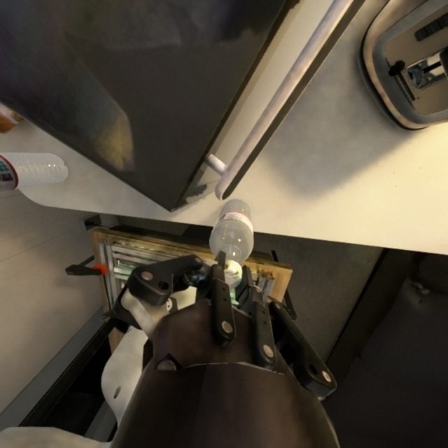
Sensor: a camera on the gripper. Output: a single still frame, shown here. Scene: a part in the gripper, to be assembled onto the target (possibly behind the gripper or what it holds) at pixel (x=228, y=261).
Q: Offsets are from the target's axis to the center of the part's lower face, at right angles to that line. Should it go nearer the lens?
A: No
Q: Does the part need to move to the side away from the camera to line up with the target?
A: Yes
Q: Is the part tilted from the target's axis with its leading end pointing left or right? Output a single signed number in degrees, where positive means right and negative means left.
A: 1
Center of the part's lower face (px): (229, 270)
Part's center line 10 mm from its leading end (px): (228, 276)
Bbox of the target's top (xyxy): [218, 253, 238, 270]
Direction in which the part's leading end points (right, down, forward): [0.13, -0.36, 0.92]
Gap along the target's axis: 19 mm
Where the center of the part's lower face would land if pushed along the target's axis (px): (230, 260)
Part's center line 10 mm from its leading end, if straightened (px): (228, 277)
